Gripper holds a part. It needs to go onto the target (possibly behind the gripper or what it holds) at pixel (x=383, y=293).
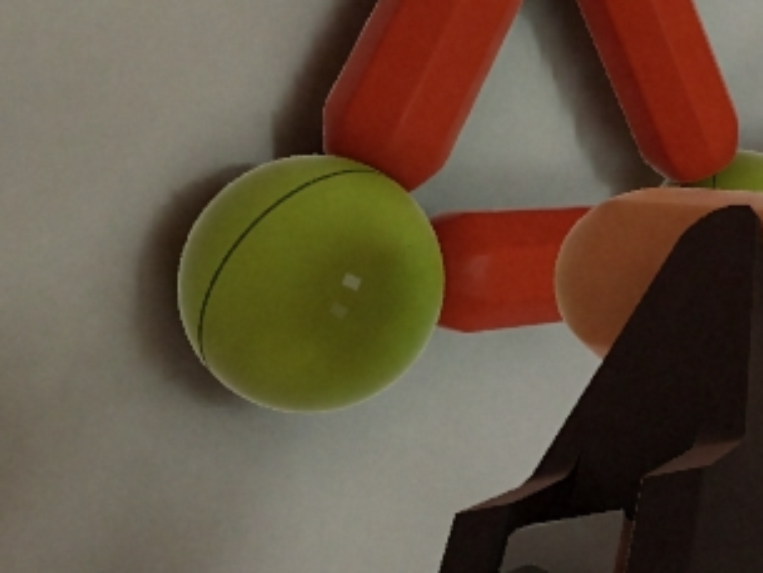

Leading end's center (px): [445, 254]
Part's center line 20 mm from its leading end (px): [557, 269]
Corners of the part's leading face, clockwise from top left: [356, 183], [504, 151], [524, 317], [381, 365]
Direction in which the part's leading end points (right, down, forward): [-0.71, -0.02, 0.71]
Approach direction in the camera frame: [-0.70, 0.00, 0.72]
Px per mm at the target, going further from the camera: 6.8
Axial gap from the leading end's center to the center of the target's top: 16.3 mm
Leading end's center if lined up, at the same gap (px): [459, 304]
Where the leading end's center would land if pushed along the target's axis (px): [369, 246]
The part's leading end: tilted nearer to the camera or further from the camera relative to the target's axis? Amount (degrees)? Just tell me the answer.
1° nearer
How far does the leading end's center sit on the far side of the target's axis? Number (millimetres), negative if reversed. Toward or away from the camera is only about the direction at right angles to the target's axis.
-3.0
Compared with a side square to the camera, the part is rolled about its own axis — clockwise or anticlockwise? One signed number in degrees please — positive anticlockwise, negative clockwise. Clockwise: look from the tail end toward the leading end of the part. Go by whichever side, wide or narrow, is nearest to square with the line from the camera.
19
